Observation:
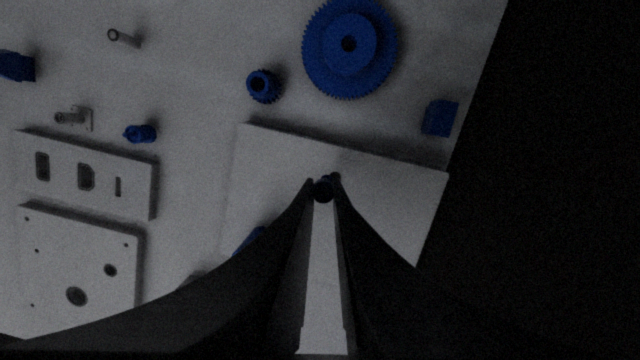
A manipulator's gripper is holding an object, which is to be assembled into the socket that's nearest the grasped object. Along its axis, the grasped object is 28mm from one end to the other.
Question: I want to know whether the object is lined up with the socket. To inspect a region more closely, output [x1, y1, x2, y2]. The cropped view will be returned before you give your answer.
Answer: [280, 140, 380, 240]
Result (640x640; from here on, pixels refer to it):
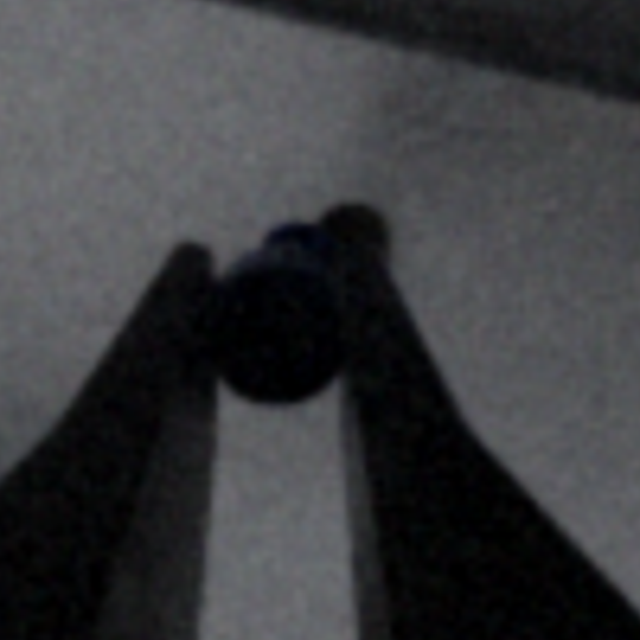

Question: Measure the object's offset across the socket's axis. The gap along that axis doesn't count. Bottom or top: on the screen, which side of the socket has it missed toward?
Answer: top

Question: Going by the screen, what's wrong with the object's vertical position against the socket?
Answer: It's high

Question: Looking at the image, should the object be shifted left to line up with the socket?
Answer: No

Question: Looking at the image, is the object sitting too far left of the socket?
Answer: Yes
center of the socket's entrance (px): (351, 243)
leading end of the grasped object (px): (297, 258)
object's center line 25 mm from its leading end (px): (278, 326)
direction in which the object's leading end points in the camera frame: [0.09, -0.23, 0.97]
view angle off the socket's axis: 12.5°
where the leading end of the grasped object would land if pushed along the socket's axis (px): (304, 230)
